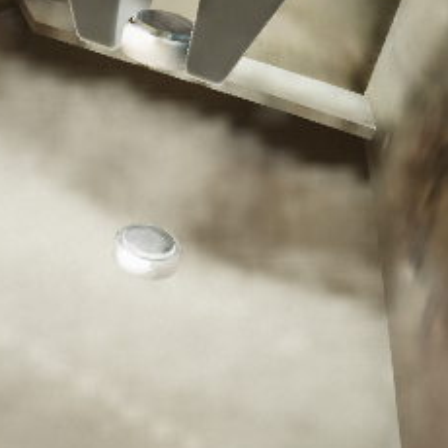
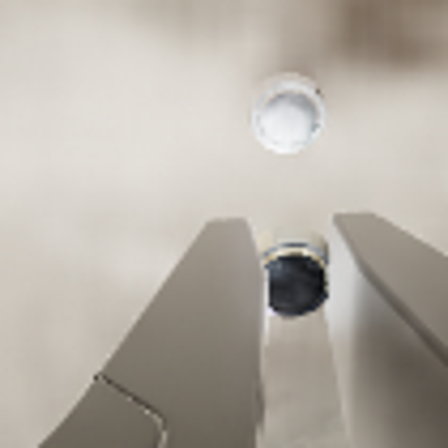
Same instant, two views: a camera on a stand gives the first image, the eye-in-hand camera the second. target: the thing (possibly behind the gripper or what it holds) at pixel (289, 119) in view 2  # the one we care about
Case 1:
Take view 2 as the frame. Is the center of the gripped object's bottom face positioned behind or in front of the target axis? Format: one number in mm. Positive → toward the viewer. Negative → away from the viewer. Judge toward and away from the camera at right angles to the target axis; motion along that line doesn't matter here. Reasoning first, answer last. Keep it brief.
View 2: leading end at [287, 264], target at [289, 119]
View 1: leading end at [159, 52], target at [150, 237]
Let g be the gap along the axis, d the offset away from view 2's camera, and s the offset to the right in view 2
s ≈ -4.2 mm
In view 2 it looks 12.8 mm out along the axis: 0.35 g + 0.94 d + 0.04 s = 12.8
In view 1 it looks 18.0 mm out along the axis: 0.85 g - 0.53 d + 0.06 s = 18.0
Solving: g = 24.4 mm, d = 4.7 mm
So: -4.7

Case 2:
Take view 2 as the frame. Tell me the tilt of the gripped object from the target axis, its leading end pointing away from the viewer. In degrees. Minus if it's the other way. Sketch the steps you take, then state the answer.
Leading end at [287, 264]
10 mm back along its center line: [301, 322]
If it were straight, that would be at [299, 315]
The difference has a component of 7.8 px away from the viewer
At about 10.01 px/mm, that's 7.8 / 10.01 = 0.8 mm
Its back end leans asin(0.8 / 10) = 5° that way, so its leading end points toward the viewer
So: -5
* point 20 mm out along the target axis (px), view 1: [186, 87]
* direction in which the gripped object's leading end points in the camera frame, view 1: [-0.38, 0.80, 0.46]
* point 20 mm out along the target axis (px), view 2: [312, 188]
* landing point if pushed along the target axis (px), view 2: [264, 167]
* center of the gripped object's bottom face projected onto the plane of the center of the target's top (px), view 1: [115, 253]

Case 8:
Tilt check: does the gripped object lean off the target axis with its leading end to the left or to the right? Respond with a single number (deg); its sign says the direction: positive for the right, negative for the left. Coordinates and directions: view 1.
-1

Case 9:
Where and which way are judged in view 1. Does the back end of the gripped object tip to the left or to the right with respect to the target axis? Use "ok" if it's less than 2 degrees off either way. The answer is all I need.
ok
